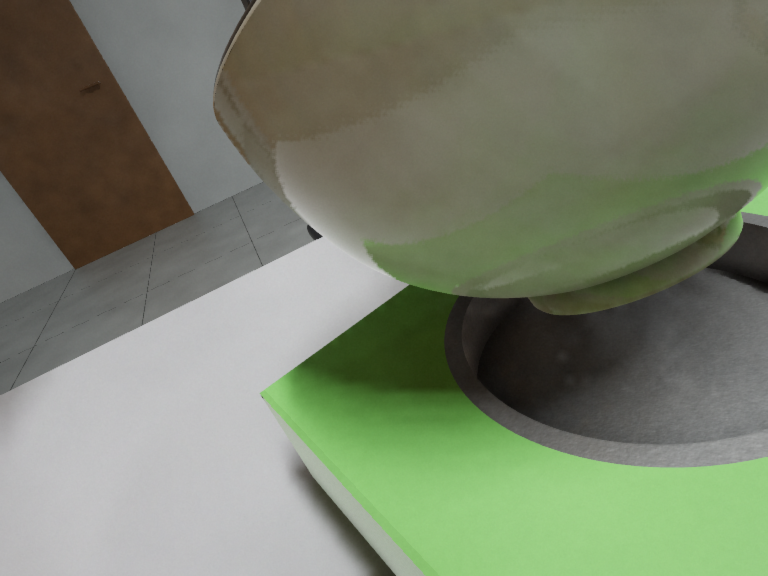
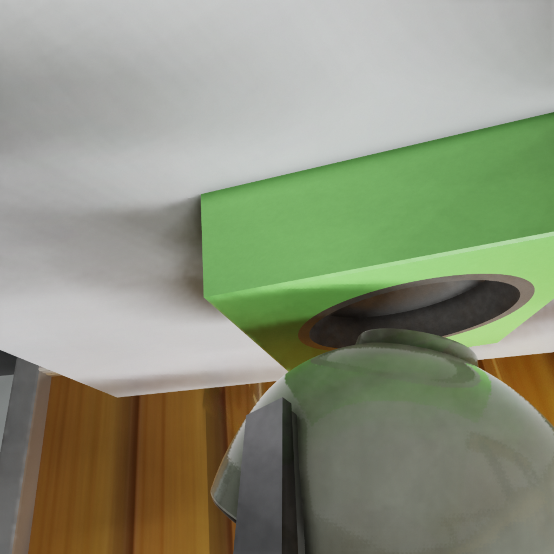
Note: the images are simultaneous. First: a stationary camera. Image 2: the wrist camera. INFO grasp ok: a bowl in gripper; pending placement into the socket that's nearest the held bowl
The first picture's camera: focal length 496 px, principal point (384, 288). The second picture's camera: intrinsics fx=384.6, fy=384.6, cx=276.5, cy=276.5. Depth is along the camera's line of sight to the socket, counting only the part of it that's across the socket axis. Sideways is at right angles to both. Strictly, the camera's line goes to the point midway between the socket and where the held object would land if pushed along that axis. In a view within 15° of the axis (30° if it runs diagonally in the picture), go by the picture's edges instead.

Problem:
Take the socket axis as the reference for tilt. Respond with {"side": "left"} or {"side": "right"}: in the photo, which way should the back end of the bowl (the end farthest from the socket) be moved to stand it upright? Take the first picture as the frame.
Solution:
{"side": "right"}

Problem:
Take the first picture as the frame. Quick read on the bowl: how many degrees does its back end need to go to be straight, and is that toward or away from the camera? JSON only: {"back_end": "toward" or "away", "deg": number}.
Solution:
{"back_end": "toward", "deg": 14}

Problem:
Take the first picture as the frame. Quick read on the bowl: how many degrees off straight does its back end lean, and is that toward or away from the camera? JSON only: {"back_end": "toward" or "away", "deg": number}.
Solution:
{"back_end": "away", "deg": 14}

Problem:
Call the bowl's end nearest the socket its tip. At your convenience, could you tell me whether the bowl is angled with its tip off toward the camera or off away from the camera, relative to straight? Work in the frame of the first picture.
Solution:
Toward
